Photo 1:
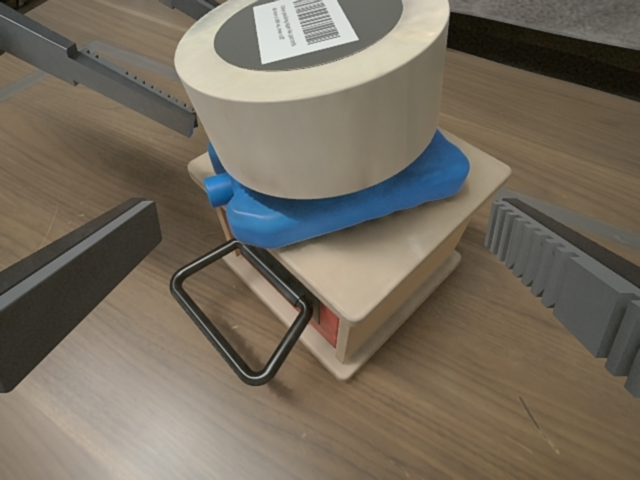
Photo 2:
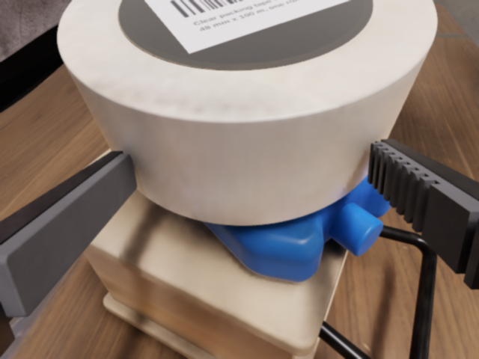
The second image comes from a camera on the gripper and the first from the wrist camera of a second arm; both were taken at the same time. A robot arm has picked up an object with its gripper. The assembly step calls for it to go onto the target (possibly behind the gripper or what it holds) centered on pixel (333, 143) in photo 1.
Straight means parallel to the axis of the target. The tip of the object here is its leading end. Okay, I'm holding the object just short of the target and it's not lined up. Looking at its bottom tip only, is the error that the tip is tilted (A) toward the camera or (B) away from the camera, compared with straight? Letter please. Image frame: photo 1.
A
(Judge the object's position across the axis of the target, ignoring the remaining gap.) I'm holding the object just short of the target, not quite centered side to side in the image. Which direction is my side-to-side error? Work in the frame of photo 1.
Leftward.
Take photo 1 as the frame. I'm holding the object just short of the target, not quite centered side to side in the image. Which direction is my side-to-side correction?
Rightward.
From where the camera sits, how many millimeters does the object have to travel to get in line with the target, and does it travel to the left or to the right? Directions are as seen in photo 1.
6.0 mm, to the right
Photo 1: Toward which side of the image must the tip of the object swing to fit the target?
Left
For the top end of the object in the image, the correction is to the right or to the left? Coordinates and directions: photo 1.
right
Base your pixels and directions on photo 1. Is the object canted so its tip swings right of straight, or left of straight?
Right
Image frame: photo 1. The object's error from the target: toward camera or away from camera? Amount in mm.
Away from camera, 2.0 mm.
